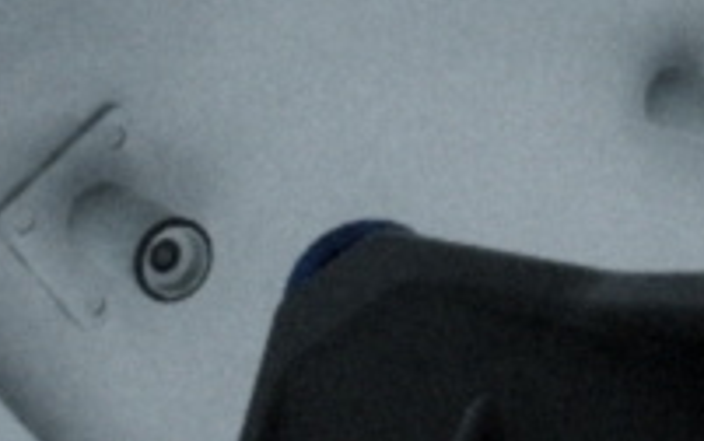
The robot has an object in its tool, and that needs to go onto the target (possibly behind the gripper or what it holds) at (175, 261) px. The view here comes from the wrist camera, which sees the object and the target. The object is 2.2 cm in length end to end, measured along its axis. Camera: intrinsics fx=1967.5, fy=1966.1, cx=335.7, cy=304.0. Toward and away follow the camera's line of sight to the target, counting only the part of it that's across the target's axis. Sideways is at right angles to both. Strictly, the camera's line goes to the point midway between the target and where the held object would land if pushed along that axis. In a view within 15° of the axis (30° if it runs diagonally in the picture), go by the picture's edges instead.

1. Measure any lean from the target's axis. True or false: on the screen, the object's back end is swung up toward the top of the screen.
False
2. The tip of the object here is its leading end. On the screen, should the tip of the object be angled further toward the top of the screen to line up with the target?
No
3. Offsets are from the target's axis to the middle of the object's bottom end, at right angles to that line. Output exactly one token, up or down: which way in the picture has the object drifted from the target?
up
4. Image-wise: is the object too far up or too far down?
Too far up
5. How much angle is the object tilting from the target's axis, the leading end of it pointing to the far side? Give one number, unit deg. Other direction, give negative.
+10
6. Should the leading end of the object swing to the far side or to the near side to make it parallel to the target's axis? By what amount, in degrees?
10° to the near side
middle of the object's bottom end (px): [362, 297]
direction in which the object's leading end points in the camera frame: [-0.30, -0.38, 0.87]
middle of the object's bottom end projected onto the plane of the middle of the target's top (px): [198, 213]
